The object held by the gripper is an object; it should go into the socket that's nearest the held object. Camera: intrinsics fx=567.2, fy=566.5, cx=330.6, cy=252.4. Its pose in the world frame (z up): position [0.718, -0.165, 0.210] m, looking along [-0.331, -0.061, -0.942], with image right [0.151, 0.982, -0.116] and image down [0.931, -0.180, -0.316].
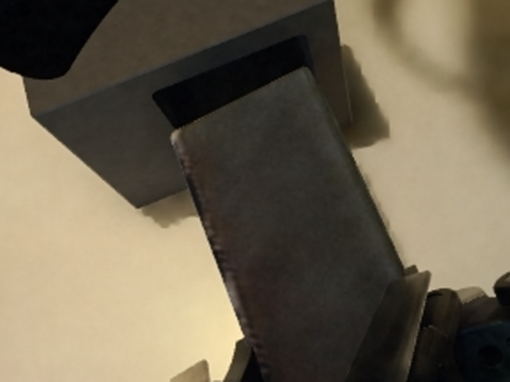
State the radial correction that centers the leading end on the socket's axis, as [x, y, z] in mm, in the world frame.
[0.0, -0.1, -0.3]
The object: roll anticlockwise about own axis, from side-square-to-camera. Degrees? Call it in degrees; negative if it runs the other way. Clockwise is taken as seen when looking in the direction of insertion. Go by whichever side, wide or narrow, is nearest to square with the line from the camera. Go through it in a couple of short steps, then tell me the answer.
Across its leading end, its midline runs from (186, 146) to (315, 80)
Square to the camera, that would run from (181, 141) to (317, 87)
So it's rolled about 10° anticlockwise
Answer: 10
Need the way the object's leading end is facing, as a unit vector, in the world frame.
[-0.97, -0.23, 0.09]
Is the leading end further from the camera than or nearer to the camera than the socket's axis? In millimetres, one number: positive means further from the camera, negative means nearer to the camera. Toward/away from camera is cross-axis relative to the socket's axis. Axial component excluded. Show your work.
Leading end at (250, 114), socket at (240, 91)
Gap along the axis ≈ 10.4 mm
Pushed straight in, it lands at (240, 90)
Its miss has a component of 0.6 px nearer to the camera
Scale that way ≈ 1.86 px/mm
Offset = 0.6 / 1.86 = 0.3 mm
Answer: -0.3
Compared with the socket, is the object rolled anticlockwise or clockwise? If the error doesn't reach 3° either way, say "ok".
anticlockwise
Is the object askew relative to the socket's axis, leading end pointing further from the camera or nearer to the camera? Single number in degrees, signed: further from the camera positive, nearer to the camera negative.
-5
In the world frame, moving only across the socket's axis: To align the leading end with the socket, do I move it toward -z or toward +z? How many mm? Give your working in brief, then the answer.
Move to the right ≈ -0.1 mm, along [-0.21, 0.98, -0.03]
Move further from the camera ≈ 0.3 mm, along [0.01, -0.03, -1.00]
z: -0.1 × -0.03 + 0.3 × -1.0 = -0.3 mm
Answer: 0.3 mm -z
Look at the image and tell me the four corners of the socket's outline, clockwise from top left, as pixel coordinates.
(149, 94), (305, 31), (319, 88), (184, 142)
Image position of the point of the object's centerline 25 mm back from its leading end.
(276, 177)
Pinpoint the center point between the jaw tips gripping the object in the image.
(342, 325)
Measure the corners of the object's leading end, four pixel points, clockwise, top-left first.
(167, 132), (304, 60), (325, 98), (204, 159)
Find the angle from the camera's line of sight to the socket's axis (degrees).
52
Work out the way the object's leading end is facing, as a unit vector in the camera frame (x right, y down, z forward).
[-0.38, -0.89, 0.25]
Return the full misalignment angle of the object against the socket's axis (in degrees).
5
